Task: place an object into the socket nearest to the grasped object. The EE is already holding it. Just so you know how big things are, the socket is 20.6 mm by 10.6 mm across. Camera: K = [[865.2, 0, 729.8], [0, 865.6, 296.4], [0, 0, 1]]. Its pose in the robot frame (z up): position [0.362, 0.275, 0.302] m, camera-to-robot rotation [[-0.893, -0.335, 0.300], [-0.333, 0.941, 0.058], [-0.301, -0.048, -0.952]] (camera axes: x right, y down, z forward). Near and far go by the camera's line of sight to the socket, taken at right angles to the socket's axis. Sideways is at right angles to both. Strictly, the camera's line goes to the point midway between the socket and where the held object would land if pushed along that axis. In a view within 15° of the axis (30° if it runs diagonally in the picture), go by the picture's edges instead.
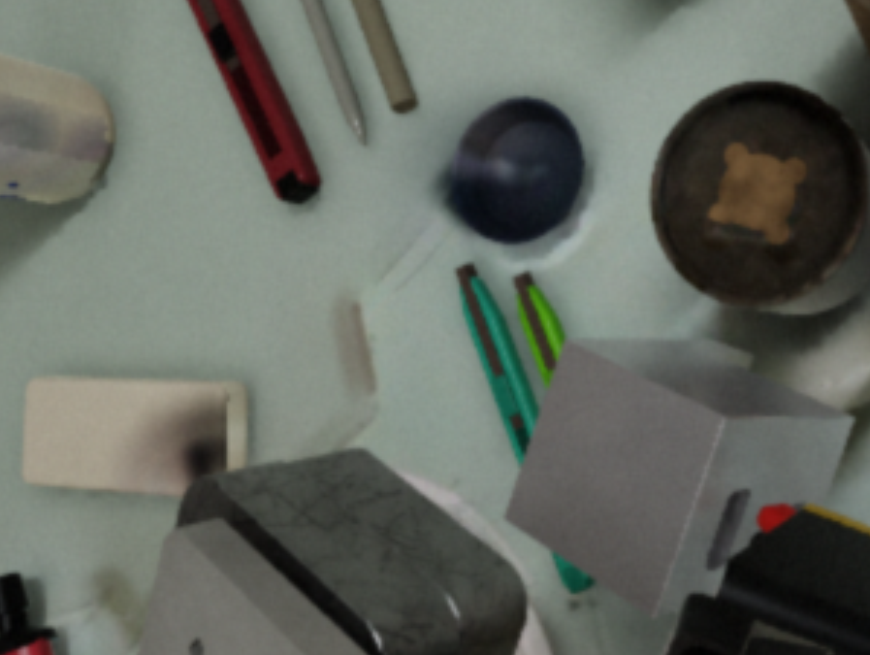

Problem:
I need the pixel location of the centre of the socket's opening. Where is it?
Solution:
(727,530)
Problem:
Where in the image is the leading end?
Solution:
(758,535)
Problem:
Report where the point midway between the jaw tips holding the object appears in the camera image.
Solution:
(827,611)
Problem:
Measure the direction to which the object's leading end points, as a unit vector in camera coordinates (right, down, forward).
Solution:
[-0.62, -0.40, 0.67]
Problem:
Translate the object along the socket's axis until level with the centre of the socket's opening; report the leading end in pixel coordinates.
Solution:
(729,519)
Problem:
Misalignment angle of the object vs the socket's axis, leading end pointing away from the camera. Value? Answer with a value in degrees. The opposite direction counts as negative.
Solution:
+10
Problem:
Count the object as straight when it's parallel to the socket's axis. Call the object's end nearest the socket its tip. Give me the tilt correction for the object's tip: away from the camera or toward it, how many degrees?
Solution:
Toward the camera, 10°
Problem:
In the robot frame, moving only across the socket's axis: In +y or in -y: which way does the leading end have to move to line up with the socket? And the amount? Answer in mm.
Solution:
2.7 mm +y
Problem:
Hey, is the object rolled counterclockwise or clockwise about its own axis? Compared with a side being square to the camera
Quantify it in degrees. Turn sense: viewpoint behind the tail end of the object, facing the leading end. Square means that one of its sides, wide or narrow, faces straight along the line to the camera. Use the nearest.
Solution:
32° counterclockwise
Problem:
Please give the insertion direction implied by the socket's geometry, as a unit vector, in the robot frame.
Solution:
[0.97, 0.00, -0.23]
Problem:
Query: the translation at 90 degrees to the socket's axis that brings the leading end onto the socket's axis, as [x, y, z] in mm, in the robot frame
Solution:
[-0.2, 2.7, -0.8]
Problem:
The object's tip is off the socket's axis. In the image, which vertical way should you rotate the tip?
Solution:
Down
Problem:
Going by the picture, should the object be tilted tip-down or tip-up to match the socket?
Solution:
tip-down
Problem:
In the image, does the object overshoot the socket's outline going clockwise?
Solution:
No.
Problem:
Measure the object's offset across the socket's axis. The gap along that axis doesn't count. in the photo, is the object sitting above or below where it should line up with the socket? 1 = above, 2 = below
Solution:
1
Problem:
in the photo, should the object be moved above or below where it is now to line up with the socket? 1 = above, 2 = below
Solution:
2
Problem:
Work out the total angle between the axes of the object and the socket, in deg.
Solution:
15
